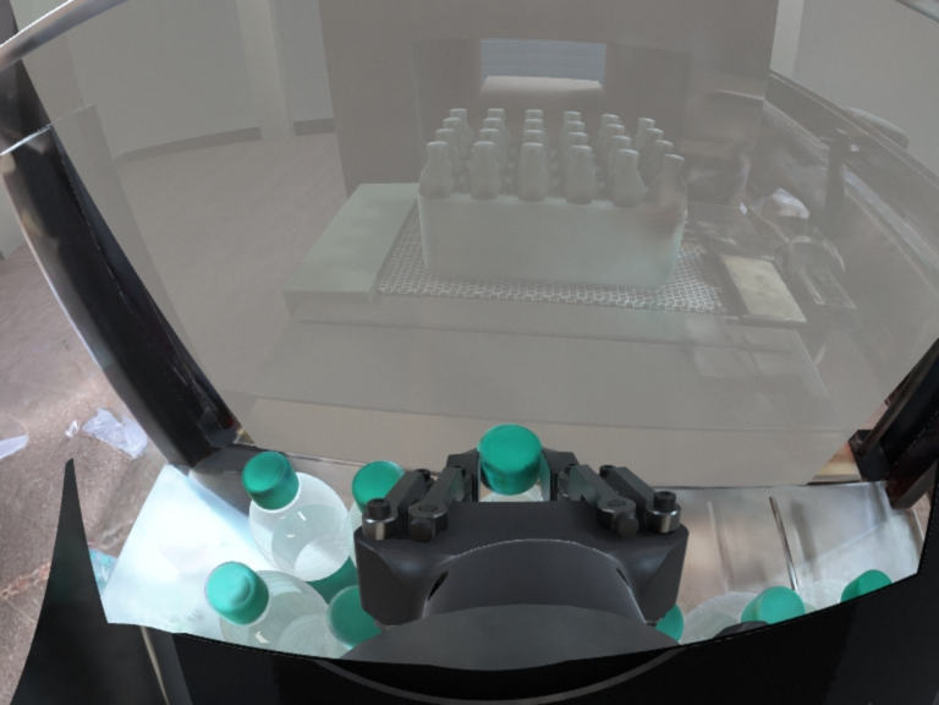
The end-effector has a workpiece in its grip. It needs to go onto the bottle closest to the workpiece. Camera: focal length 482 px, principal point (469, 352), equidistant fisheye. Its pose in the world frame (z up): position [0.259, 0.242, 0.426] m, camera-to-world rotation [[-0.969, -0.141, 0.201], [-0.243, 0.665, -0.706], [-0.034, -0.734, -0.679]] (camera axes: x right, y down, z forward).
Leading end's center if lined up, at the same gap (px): (518, 474)
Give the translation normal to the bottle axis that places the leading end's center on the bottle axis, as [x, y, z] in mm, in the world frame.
[-5.0, 2.4, 0.0]
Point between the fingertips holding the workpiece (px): (508, 452)
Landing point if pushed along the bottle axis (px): (507, 489)
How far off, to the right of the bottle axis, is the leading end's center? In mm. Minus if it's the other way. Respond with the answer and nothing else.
-4.6
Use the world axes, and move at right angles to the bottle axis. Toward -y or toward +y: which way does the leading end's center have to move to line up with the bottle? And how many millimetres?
+y, 2.4 mm
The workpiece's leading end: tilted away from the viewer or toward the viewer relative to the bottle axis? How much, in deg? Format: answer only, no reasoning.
0 deg
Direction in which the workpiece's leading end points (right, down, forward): [0.04, 0.74, 0.67]
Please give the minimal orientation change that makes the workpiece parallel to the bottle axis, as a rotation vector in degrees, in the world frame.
[0, 0, 0]
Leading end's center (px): (509, 468)
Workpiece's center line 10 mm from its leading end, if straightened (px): (509, 457)
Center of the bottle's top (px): (516, 494)
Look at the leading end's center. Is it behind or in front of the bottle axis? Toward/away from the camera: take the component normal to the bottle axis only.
Behind
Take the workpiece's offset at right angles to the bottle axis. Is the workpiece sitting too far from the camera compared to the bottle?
Yes
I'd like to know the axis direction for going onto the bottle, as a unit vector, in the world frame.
[0.00, 0.00, -1.00]
